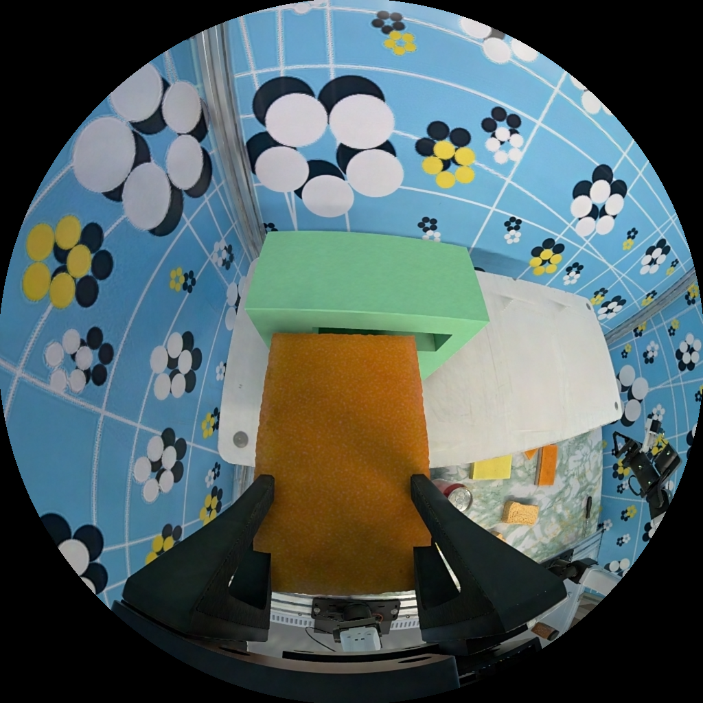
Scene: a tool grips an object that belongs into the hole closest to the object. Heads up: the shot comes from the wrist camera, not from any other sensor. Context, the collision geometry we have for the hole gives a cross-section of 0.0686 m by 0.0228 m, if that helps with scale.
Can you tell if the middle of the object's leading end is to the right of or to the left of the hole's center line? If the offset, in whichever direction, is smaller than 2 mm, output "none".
Left
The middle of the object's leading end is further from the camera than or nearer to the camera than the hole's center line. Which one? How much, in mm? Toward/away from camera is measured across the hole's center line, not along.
Nearer, 1.4 mm
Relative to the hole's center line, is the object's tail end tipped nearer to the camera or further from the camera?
Nearer
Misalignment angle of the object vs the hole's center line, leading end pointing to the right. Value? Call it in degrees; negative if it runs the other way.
-1
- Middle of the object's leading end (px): [343, 344]
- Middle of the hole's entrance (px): [381, 340]
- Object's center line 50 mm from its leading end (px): [342, 447]
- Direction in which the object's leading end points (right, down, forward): [0.00, -0.89, 0.46]
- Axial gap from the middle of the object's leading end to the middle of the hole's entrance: 2.6 mm
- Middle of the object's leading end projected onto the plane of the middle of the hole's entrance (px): [343, 339]
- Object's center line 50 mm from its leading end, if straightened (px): [340, 448]
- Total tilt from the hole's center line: 5°
